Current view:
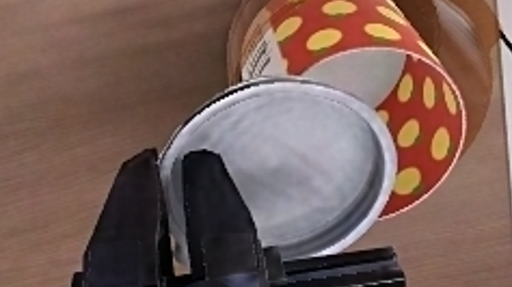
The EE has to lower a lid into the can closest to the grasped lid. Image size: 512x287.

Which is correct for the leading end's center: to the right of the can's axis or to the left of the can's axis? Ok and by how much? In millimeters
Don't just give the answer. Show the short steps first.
Leading end at (273, 161), can at (364, 140)
Gap along the axis ≈ 5.2 mm
Pushed straight in, it lands at (270, 151)
Its miss has a component of 91.9 px to the left
Scale that way ≈ 3.46 px/mm
Offset = 91.9 / 3.46 = 26.6 mm
Answer: left, 26.6 mm
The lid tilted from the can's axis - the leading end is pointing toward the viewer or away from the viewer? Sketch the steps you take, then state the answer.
If it were straight, the lid would be seen about 37° from end-on
It's seen about 42° from end-on
Its tail end leans 42 - 37 = 5° away from the viewer, so its leading end points toward the viewer
Answer: toward
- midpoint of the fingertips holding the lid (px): (173, 176)
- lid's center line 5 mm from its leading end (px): (276, 173)
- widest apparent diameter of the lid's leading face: 208 px
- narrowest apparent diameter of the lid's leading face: 161 px
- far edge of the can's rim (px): (387, 216)
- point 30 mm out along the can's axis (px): (395, 208)
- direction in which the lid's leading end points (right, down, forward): [-0.15, -0.46, 0.87]
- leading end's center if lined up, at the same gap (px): (368, 150)
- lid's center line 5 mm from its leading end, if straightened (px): (275, 172)
